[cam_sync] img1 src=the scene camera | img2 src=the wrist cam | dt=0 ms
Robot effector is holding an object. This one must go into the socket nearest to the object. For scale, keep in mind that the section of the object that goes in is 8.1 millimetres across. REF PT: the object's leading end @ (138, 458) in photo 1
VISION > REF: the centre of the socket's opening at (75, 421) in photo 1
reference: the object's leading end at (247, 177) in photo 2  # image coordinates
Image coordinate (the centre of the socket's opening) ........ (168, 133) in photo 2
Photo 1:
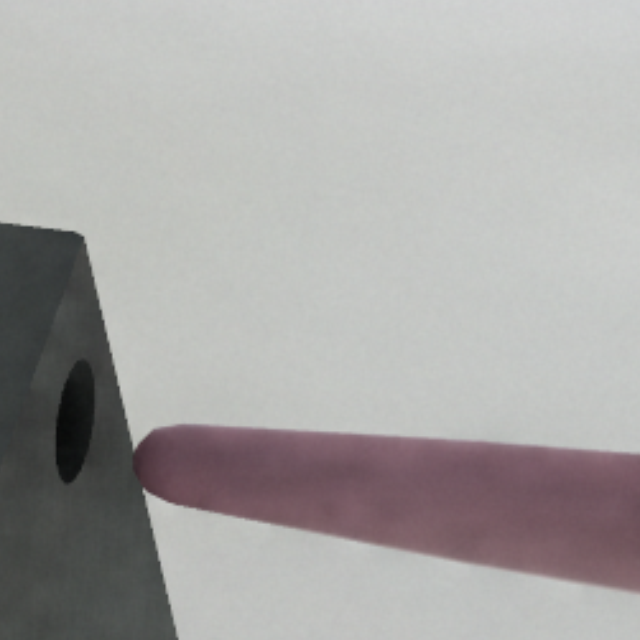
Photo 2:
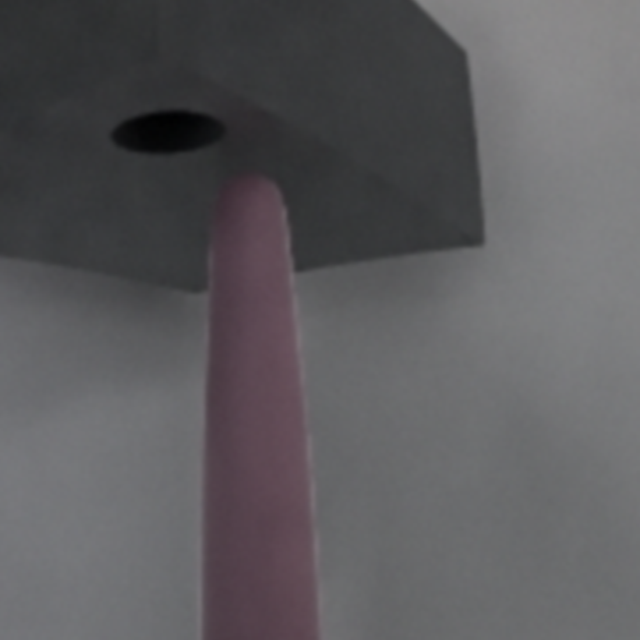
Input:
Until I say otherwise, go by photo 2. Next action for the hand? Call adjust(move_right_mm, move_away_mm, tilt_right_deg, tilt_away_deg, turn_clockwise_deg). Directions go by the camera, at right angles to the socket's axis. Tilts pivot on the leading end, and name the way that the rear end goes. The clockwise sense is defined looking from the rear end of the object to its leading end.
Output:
adjust(-6.0, -3.9, 1, 1, 0)
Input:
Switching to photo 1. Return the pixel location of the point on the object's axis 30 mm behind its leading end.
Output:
(551, 512)
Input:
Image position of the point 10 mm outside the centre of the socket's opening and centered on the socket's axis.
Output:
(213, 439)
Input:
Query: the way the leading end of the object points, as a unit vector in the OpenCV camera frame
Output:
[-0.94, -0.12, 0.33]
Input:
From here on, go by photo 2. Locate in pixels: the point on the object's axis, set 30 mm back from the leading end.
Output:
(258, 532)
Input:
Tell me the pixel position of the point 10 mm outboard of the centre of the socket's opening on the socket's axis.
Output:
(173, 247)
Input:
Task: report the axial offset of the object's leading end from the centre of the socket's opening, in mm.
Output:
2.9 mm
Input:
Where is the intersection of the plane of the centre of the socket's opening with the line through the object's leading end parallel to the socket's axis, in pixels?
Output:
(246, 147)
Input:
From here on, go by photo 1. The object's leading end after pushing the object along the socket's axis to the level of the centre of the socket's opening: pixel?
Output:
(99, 453)
